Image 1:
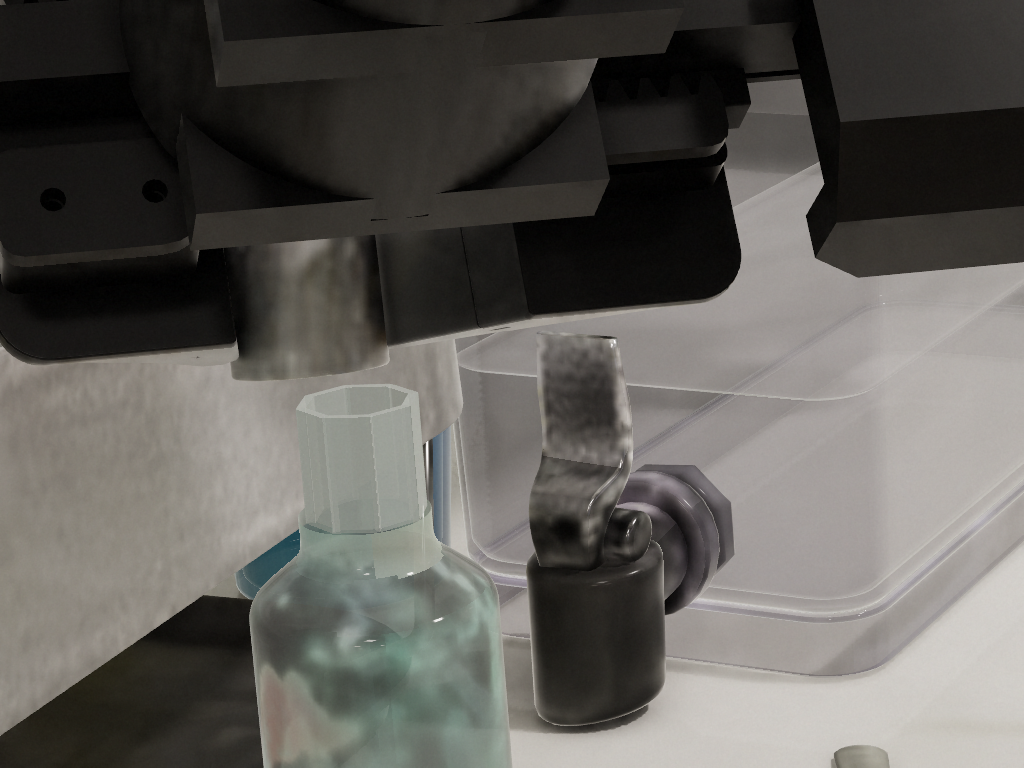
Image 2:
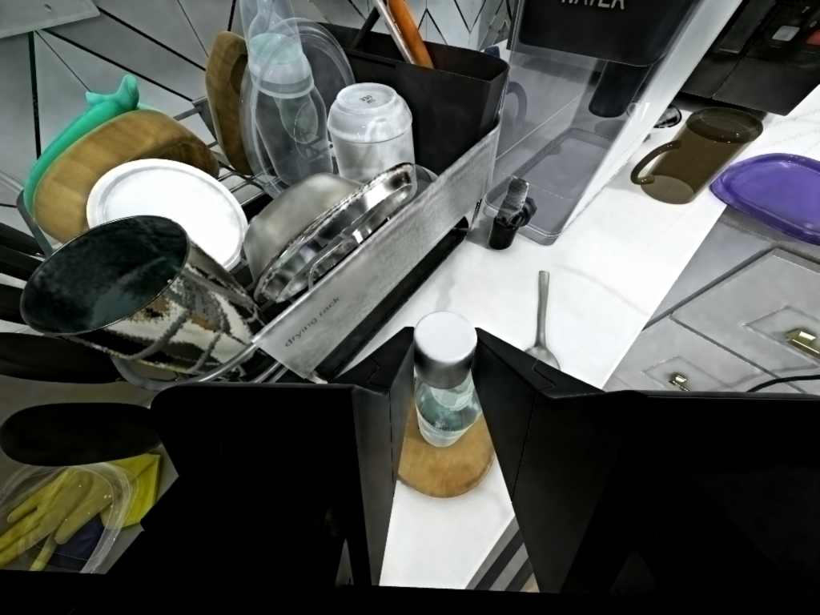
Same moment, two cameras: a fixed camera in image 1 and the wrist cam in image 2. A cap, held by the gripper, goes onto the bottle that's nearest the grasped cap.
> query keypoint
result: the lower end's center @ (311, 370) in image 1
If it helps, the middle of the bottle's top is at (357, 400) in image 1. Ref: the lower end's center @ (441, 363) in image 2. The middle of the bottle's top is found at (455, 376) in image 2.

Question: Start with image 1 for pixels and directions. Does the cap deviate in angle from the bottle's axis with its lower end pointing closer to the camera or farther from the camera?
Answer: closer
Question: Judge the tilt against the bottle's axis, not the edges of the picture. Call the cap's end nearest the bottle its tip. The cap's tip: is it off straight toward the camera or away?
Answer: Toward, by 10°.
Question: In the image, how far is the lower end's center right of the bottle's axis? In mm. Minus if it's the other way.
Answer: -6.3
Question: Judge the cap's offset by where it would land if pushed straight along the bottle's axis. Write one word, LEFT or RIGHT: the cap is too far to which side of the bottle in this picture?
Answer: LEFT
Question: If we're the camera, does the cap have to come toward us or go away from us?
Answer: toward us
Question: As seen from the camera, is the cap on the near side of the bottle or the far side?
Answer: far
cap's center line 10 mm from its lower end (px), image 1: (303, 302)
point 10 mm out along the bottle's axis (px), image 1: (351, 334)
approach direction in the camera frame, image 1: [0.07, 0.96, 0.28]
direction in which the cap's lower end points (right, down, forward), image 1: [0.10, 0.99, 0.10]
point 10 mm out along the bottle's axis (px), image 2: (458, 368)
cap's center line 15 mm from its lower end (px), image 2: (444, 343)
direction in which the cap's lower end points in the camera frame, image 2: [0.04, 0.66, 0.75]
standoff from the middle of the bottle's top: 4.2 mm
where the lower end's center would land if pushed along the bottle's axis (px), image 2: (441, 366)
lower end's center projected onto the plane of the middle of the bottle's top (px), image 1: (313, 398)
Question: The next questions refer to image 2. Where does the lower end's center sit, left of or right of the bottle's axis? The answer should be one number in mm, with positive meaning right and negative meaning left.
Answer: -6.6
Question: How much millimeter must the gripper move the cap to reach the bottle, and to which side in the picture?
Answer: 6.6 mm to the right
